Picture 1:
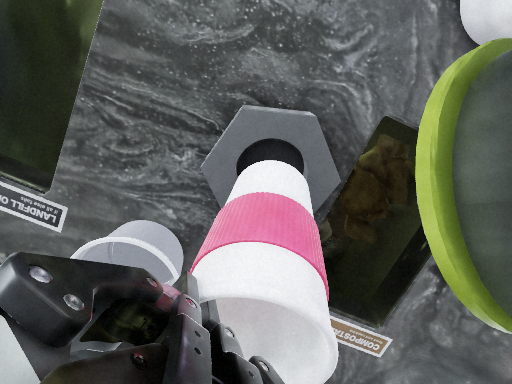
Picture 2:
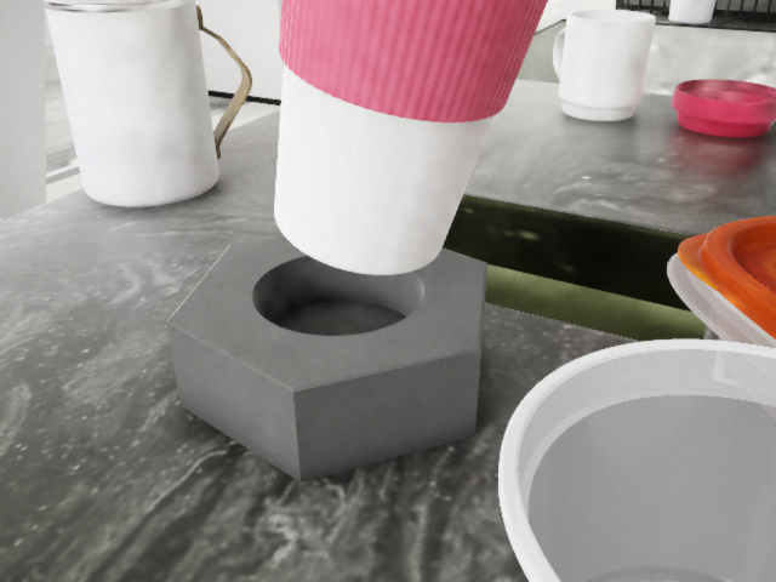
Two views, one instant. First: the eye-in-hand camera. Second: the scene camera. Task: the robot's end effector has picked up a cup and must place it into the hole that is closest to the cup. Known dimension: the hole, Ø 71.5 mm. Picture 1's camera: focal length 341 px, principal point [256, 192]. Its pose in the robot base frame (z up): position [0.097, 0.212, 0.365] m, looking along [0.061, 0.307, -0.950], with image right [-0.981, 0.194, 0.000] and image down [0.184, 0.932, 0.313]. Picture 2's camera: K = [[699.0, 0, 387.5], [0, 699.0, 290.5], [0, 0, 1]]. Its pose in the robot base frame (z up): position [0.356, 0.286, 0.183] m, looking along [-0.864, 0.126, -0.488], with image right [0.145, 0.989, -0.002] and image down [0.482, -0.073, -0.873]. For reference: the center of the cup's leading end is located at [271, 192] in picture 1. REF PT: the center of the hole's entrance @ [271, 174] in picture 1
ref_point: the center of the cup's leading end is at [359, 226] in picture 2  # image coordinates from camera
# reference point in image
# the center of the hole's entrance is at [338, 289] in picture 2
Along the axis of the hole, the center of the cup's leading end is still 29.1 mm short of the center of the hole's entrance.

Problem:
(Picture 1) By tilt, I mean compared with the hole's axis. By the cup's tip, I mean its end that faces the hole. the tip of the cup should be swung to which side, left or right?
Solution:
left
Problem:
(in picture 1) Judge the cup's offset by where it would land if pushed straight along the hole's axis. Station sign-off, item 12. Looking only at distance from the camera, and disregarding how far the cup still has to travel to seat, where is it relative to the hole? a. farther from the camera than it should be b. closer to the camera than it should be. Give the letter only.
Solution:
a
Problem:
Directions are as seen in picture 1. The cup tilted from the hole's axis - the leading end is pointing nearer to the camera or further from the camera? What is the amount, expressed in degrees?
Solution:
nearer, 12 deg
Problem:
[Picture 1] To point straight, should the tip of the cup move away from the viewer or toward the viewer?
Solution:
away
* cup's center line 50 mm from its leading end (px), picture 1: [266, 225]
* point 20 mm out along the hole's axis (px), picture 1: [272, 180]
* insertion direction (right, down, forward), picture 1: [0.00, -0.31, 0.95]
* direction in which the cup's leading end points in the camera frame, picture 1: [0.11, -0.52, 0.85]
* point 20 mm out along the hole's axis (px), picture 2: [336, 246]
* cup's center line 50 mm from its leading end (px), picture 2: [386, 108]
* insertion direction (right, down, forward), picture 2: [0.00, 0.87, 0.49]
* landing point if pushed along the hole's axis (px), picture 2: [360, 290]
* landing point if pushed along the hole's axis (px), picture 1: [270, 183]
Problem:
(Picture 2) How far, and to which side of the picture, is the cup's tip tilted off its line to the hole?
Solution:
12° to the left
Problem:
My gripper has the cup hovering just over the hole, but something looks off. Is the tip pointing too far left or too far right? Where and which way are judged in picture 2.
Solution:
Too far left.
